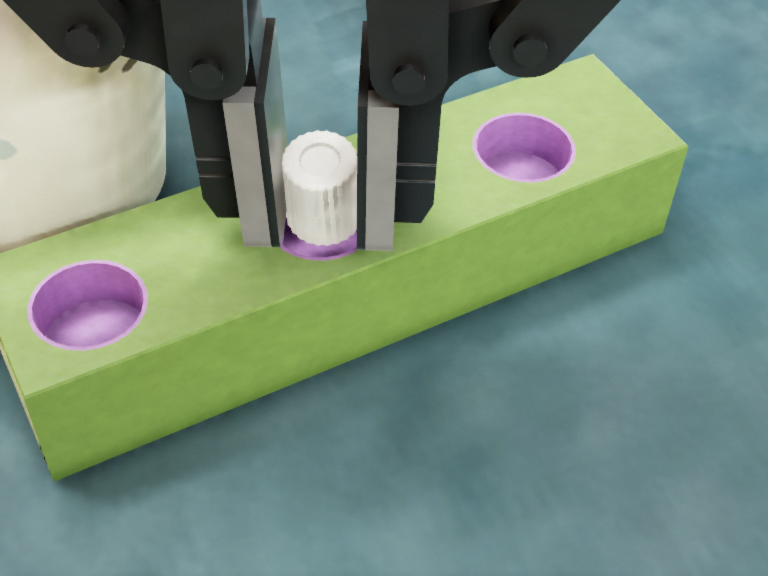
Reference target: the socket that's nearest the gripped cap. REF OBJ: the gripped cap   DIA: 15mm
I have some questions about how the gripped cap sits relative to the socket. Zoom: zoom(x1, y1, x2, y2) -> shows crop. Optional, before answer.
zoom(250, 140, 450, 340)
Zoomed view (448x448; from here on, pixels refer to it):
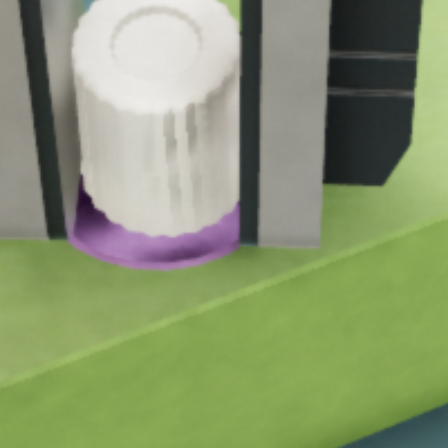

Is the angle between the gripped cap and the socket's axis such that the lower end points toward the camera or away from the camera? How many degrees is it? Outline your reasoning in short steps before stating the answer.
Lower end at [167, 167]
10 mm back along its center line: [161, 99]
If it were straight, that would be at [165, 84]
The difference has a component of 13.8 px toward the camera
At about 8.21 px/mm, that's 13.8 / 8.21 = 1.7 mm
Its top leans asin(1.7 / 10) = 10° that way, so its lower end points away from the camera
So: Away, 10°

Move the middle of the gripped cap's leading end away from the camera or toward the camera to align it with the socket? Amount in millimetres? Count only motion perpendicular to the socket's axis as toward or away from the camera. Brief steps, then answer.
Lower end at [167, 167], socket at [159, 178]
Gap along the axis ≈ 1.8 mm
Pushed straight in, it lands at [167, 182]
Its miss has a component of 3.7 px toward the camera
Scale that way ≈ 8.12 px/mm
Offset = 3.7 / 8.12 = 0.5 mm
So: Away, 0.5 mm

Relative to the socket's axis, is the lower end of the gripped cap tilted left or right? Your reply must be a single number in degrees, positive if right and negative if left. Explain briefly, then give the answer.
Lower end at [167, 167]
10 mm back along its center line: [161, 99]
If it were straight, that would be at [165, 84]
The difference has a component of 4.7 px left
At about 11.84 px/mm, that's 4.7 / 11.84 = 0.4 mm
Its top leans asin(0.4 / 10) = 2° that way, so its lower end points right
So: 2
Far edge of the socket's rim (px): [157, 98]
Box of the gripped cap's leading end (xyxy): [80, 98, 253, 239]
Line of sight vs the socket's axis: 44°
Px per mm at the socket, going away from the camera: 8.1
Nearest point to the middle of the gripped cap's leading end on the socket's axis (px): [158, 164]
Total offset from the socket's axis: 0.9 mm
